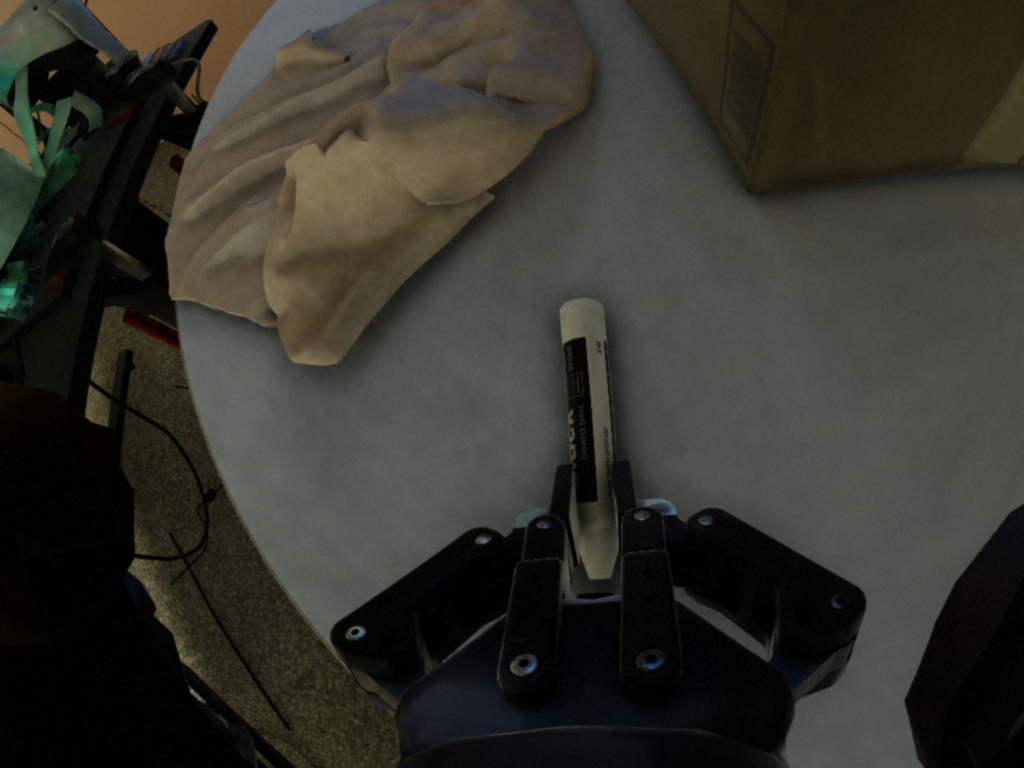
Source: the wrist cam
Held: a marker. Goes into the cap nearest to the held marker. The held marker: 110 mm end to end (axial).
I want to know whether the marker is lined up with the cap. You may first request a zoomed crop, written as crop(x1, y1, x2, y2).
crop(450, 440, 660, 650)
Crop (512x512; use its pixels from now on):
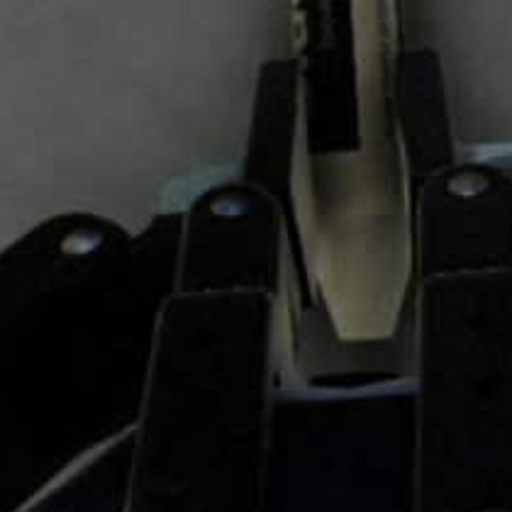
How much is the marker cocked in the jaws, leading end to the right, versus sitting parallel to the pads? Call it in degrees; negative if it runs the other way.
-1
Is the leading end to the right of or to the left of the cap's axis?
right
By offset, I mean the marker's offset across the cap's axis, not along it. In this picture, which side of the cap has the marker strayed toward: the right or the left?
It has strayed toward the right.
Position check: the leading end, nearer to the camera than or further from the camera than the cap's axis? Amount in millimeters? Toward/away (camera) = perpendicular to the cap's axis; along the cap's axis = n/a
Can't tell exactly from this view: somewhere between 12.0 mm nearer and 2.0 mm further. A closer look or another angle would help.
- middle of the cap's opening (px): (355, 379)
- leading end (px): (366, 337)
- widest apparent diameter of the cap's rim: 93 px
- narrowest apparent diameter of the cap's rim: 11 px
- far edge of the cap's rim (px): (355, 374)
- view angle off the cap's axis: 83 degrees
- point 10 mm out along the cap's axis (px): (353, 316)
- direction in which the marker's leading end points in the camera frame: [0.03, 0.95, -0.32]
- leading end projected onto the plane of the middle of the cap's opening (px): (367, 380)
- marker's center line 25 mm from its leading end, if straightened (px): (359, 176)
